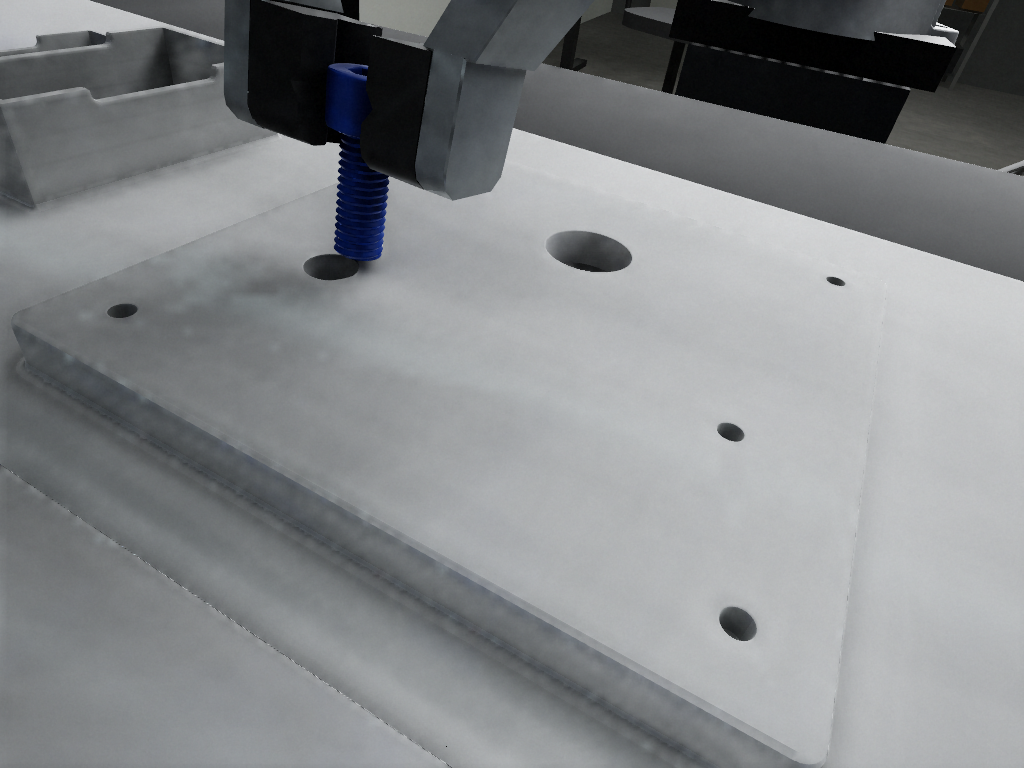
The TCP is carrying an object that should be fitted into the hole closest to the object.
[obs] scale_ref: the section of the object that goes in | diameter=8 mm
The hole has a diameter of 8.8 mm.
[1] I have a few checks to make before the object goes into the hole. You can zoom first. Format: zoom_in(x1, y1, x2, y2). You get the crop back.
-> zoom_in(200, 40, 460, 300)
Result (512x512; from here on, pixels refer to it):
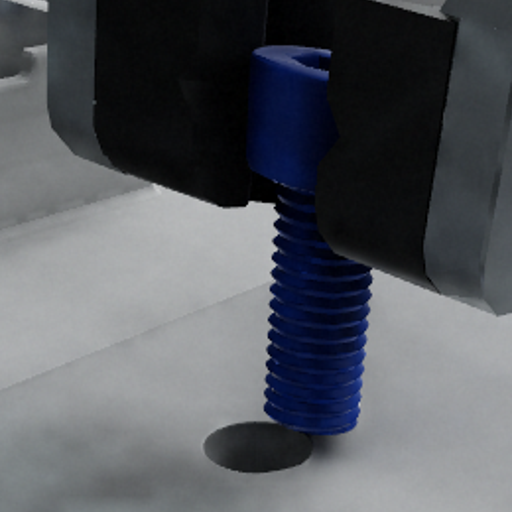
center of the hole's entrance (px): (258, 445)
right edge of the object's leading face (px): (359, 421)
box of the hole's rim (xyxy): [204, 421, 311, 471]
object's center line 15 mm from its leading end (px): (324, 243)
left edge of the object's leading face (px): (262, 412)
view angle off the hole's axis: 61°
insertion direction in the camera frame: [-0.13, 0.78, 0.62]
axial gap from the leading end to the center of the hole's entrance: 2.3 mm
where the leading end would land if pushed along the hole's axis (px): (312, 440)

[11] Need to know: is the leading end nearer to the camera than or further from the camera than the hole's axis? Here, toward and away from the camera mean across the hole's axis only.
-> further

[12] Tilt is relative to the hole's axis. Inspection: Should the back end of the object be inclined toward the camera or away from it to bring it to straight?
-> The back end should be inclined 4° toward the camera.

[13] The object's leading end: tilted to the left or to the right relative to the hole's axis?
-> left
